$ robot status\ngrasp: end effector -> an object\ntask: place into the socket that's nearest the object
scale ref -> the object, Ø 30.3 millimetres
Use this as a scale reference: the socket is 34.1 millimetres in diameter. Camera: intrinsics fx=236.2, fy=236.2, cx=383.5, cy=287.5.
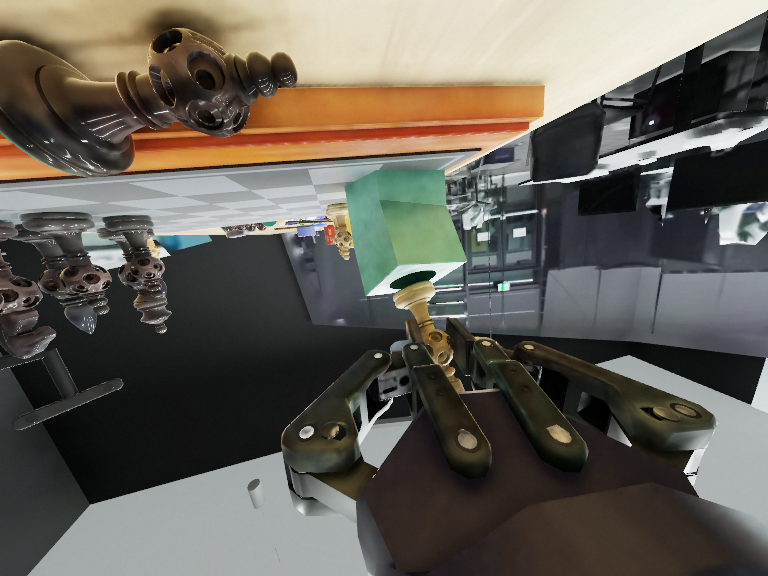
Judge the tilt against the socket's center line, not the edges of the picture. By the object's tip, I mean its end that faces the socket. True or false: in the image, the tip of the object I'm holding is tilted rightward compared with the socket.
False
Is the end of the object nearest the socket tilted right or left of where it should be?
left
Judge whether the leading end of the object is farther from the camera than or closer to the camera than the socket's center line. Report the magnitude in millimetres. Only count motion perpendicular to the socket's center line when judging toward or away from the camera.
Unclear from this view: probably between 2.0 mm farther and 13.0 mm farther. A closer look or another angle would help.
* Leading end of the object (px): [411, 288]
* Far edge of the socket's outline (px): [414, 286]
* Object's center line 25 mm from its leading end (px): [424, 321]
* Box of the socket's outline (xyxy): [389, 270, 436, 289]
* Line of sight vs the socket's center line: 74°
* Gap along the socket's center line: 4.4 mm
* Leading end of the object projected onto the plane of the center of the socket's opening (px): [410, 283]
